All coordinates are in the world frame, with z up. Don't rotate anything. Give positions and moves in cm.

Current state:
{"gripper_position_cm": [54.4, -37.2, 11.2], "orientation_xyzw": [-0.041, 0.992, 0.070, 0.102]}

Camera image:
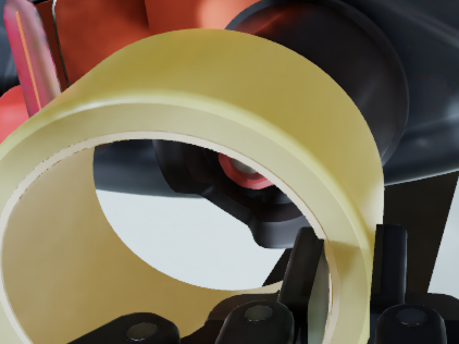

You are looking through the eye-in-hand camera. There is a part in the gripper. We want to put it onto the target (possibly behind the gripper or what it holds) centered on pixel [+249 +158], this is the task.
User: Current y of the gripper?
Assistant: -37.2
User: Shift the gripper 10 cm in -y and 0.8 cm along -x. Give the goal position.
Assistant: [53.6, -47.2, 11.2]
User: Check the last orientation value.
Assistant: [-0.041, 0.992, 0.070, 0.102]
